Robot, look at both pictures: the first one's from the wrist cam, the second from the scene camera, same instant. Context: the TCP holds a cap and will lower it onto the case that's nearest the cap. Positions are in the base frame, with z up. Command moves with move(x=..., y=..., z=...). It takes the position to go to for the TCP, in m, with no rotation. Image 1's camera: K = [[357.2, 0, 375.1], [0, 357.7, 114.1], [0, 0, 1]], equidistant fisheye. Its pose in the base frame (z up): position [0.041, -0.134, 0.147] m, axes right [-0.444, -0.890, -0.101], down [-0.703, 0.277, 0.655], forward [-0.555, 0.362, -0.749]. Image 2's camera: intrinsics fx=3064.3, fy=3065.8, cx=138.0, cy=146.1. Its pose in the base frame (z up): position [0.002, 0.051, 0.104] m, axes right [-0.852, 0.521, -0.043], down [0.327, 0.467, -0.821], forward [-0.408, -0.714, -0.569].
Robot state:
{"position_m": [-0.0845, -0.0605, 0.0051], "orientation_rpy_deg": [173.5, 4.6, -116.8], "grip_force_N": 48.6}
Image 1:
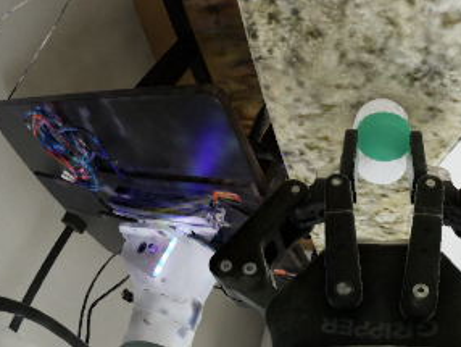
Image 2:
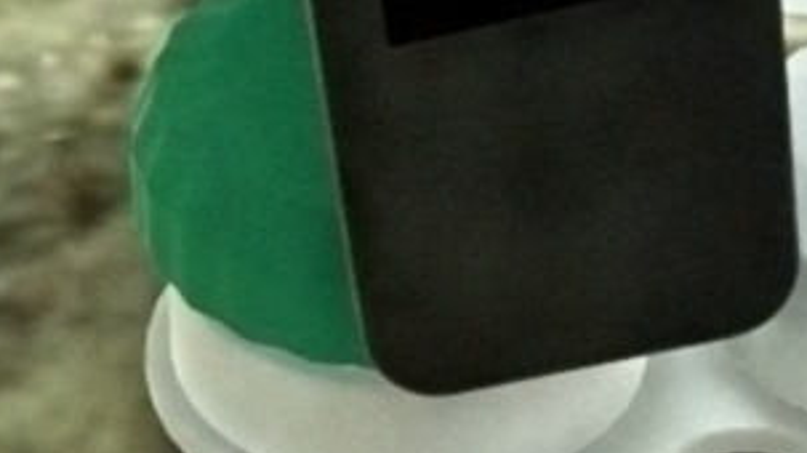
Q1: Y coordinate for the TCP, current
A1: -0.0605
